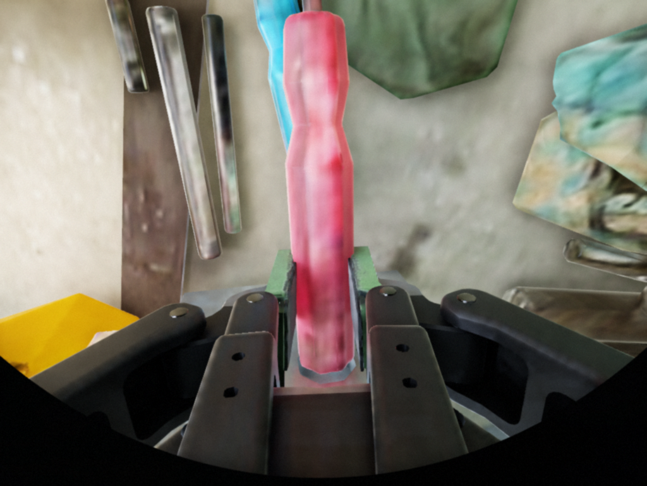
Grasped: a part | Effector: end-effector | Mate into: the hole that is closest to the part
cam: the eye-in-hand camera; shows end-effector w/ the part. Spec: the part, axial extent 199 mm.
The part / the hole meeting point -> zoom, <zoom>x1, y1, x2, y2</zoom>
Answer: <zoom>190, 210, 450, 470</zoom>
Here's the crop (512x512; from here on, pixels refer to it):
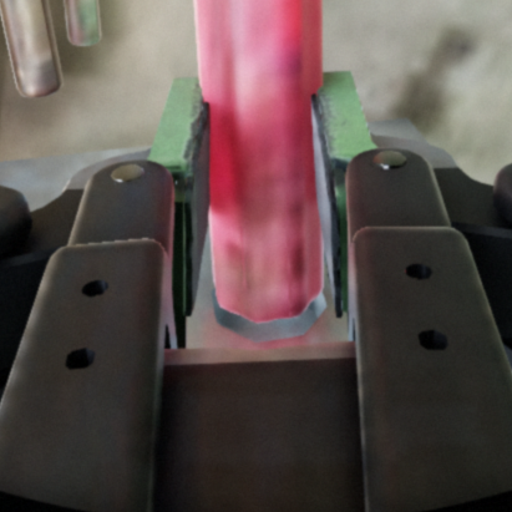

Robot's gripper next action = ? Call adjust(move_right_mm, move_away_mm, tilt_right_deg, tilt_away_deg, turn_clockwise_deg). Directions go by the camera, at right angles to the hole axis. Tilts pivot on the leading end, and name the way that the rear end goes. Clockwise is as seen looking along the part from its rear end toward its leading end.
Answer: adjust(-0.1, 1.6, 1, -4, 0)

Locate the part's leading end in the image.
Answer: (268, 291)

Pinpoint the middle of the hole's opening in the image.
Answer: (268, 298)

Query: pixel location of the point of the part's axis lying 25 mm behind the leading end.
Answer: (263, 188)

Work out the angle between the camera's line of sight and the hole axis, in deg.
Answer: 48

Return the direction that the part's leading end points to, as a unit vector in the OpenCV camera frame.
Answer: [0.04, 0.94, 0.33]

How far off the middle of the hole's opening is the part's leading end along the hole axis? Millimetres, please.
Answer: 3 mm

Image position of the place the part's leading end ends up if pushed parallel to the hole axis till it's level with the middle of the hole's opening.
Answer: (268, 303)
